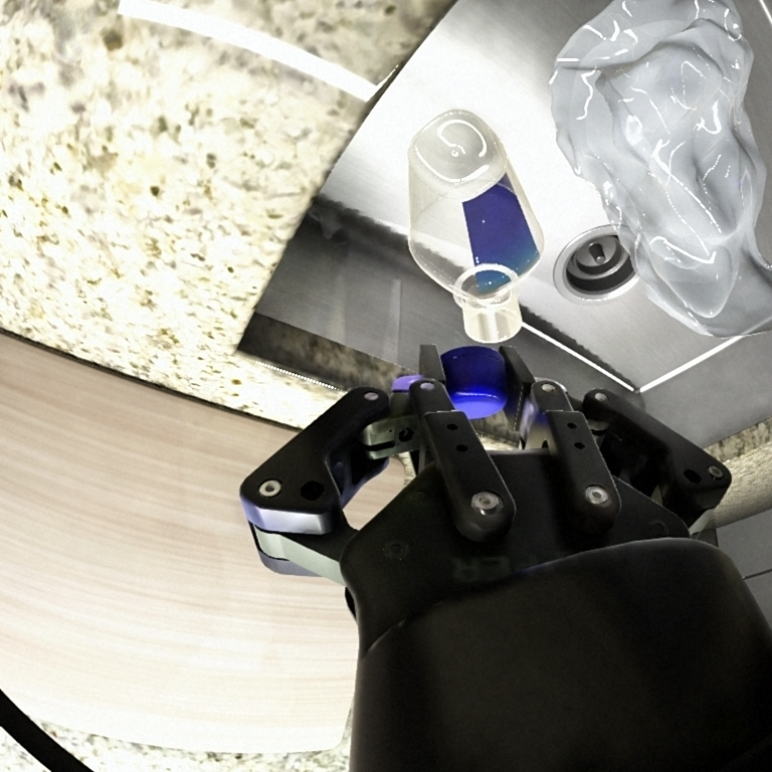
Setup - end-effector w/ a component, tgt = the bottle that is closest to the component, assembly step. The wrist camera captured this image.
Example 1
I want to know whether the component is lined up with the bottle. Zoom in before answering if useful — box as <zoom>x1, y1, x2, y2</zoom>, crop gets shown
<zoom>350, 240, 550, 440</zoom>
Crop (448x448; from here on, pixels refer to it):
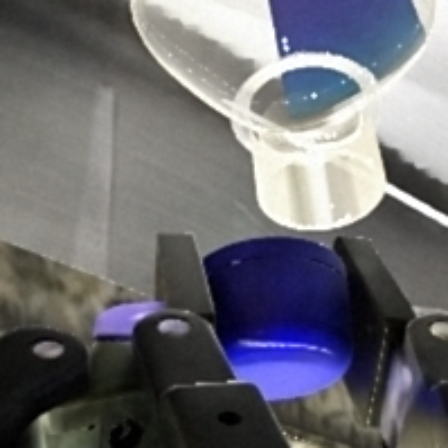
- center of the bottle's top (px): [322, 190]
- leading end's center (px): [267, 278]
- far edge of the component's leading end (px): [273, 314]
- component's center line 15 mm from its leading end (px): [273, 350]
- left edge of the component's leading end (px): [189, 287]
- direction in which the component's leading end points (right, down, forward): [0.02, -0.89, 0.45]
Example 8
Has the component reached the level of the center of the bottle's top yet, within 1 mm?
no
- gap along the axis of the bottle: 15.2 mm
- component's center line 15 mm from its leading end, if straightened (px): [273, 347]
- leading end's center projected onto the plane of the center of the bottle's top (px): [260, 214]
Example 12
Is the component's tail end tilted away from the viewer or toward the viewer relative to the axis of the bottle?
away
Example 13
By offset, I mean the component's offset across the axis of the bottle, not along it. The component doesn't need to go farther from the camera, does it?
No, it doesn't.
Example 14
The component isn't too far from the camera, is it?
Yes, it is.
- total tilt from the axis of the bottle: 4 degrees
